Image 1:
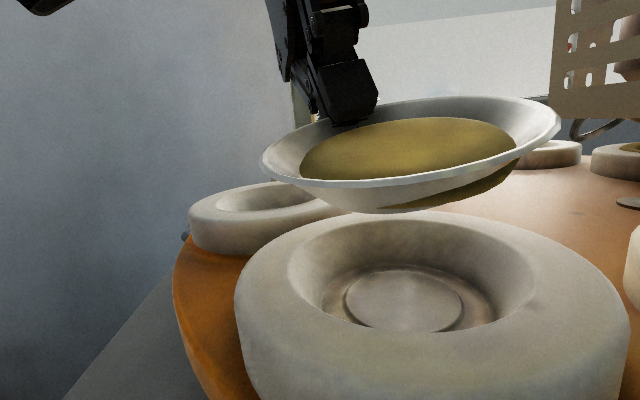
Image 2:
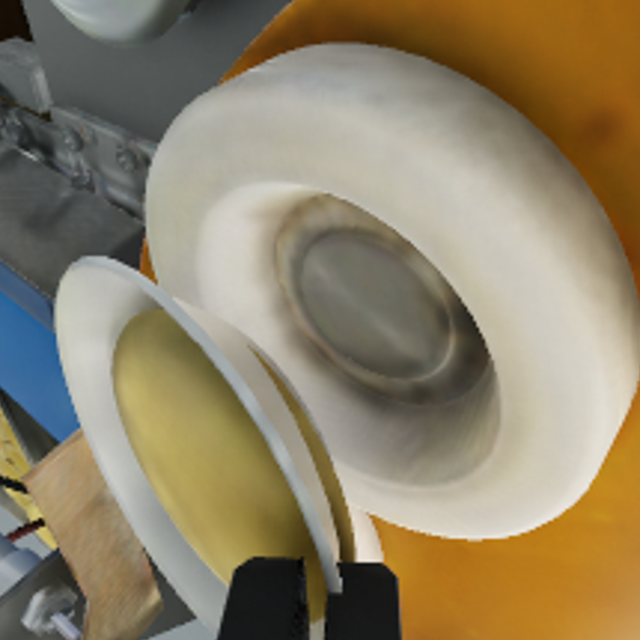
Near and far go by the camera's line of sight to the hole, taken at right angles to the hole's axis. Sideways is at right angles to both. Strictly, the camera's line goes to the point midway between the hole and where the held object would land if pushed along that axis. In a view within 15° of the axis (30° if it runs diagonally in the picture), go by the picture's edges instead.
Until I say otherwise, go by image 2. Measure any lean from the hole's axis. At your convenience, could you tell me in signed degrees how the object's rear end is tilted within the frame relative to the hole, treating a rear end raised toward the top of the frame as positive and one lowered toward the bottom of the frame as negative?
+12°

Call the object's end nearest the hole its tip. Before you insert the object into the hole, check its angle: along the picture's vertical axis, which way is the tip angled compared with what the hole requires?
Down

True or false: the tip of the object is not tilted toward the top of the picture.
True

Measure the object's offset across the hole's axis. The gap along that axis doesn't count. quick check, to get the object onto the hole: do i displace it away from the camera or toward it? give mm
away from the camera, 0.7 mm
